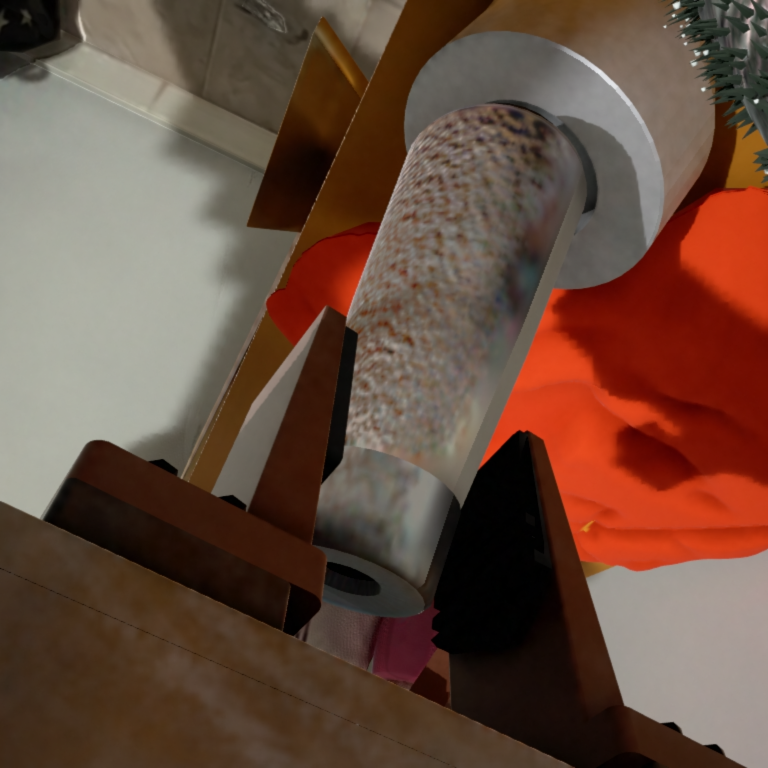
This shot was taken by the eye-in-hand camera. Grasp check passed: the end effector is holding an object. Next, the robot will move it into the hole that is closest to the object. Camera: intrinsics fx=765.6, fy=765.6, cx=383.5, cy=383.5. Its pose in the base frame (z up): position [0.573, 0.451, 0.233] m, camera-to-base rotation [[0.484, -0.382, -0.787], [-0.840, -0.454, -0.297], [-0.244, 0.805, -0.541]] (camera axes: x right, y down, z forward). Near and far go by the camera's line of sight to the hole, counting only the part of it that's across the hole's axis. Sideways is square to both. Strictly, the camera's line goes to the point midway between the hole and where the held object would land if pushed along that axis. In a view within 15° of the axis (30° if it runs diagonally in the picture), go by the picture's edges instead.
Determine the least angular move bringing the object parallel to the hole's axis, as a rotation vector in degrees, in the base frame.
[-15, -8, 0]
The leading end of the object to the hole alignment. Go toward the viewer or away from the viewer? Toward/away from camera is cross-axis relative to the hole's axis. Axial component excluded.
away
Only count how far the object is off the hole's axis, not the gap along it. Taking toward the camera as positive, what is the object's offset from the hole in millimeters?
30.9 mm
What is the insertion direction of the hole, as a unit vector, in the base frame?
[0.16, -0.32, -0.93]
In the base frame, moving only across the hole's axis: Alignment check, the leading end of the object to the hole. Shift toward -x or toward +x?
-x
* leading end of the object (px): [503, 159]
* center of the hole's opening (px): [521, 175]
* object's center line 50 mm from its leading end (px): [447, 311]
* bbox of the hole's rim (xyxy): [453, 99, 597, 242]
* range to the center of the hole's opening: 23.9 cm
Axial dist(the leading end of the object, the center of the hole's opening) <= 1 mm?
no
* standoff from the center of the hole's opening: 32.1 mm
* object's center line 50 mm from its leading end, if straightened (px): [385, 285]
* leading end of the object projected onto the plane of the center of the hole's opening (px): [565, 93]
